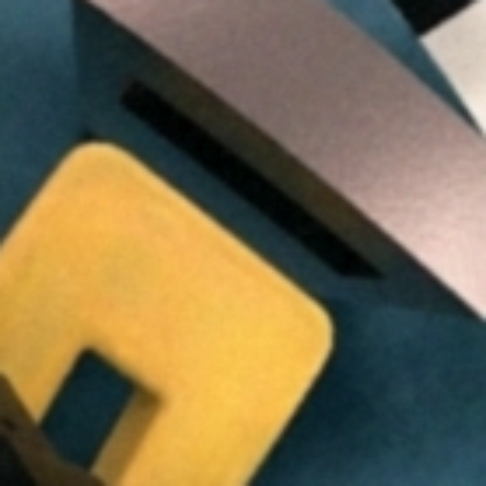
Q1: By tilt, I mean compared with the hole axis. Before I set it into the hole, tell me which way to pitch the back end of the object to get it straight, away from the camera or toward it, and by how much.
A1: Away from the camera by 5.8°
